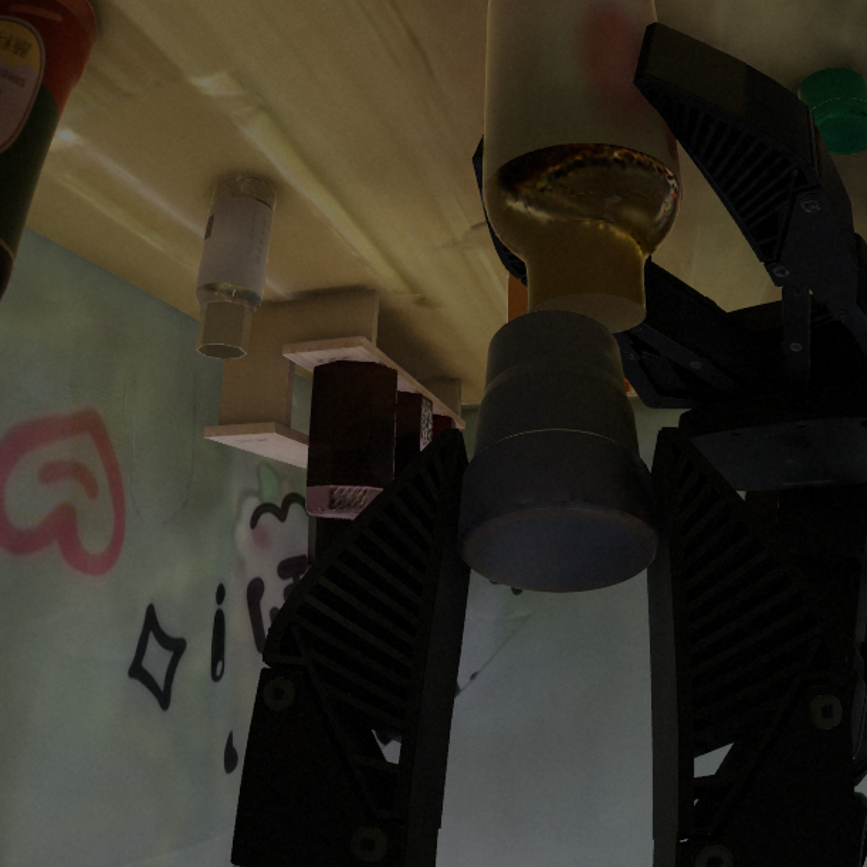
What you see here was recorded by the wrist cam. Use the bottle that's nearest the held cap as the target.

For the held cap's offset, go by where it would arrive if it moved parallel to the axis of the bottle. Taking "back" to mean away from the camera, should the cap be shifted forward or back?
back

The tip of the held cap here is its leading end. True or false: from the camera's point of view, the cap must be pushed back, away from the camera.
True

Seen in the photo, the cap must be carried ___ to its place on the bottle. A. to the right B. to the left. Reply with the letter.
A

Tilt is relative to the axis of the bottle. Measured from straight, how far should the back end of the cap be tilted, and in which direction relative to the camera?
25°, away from the camera

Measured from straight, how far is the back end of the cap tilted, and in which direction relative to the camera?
25°, toward the camera
